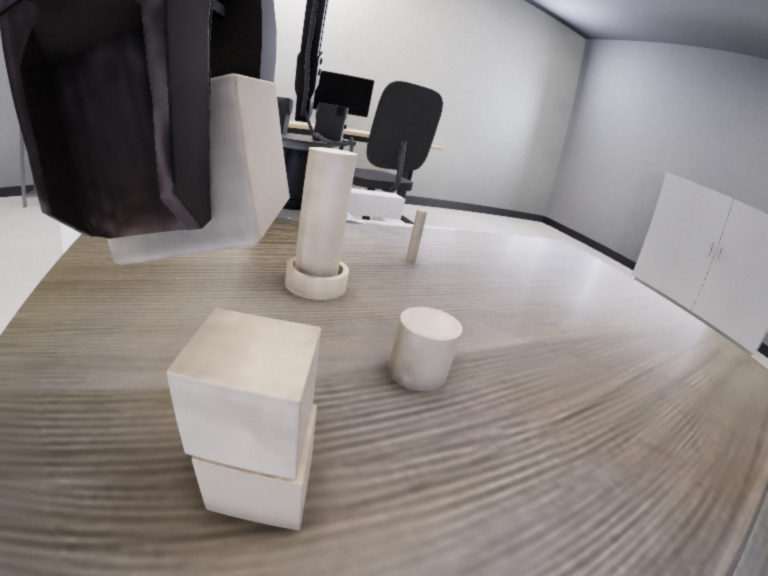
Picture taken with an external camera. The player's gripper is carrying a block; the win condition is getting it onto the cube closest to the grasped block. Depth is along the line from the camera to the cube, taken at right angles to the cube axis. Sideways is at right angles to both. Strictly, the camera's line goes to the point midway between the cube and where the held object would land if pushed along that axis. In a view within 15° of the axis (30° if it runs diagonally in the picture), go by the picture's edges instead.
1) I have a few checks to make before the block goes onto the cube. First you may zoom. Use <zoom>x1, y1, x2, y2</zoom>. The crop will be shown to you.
<zoom>0, 120, 370, 490</zoom>
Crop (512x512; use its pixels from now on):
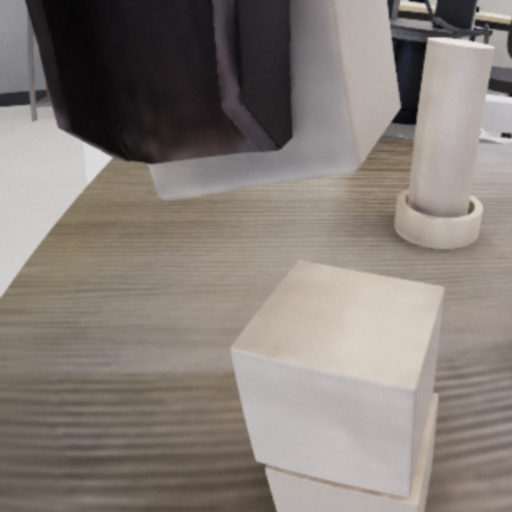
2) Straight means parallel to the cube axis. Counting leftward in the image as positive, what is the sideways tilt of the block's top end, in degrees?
15°
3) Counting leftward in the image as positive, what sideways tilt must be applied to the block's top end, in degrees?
-15°
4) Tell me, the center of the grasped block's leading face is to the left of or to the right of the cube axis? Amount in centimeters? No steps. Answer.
0.95 cm left
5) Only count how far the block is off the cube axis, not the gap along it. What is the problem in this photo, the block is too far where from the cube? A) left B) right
A
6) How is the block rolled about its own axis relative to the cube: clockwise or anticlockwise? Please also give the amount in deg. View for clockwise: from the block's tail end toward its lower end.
4° anticlockwise
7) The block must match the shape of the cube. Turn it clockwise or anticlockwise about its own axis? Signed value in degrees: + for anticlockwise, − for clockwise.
-4
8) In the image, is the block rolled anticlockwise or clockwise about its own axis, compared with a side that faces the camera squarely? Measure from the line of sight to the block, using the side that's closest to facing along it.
clockwise
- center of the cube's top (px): (346, 313)
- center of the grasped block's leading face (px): (287, 151)
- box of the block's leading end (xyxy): [155, 111, 403, 205]
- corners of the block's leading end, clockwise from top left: (155, 205), (243, 137), (403, 111), (360, 175)
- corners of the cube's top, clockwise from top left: (296, 257), (446, 284), (418, 389), (227, 346)
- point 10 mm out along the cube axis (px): (346, 262)
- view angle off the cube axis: 54°
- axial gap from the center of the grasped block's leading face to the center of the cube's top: 2.74 cm
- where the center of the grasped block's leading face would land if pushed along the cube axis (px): (291, 306)
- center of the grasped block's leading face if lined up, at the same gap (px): (350, 158)
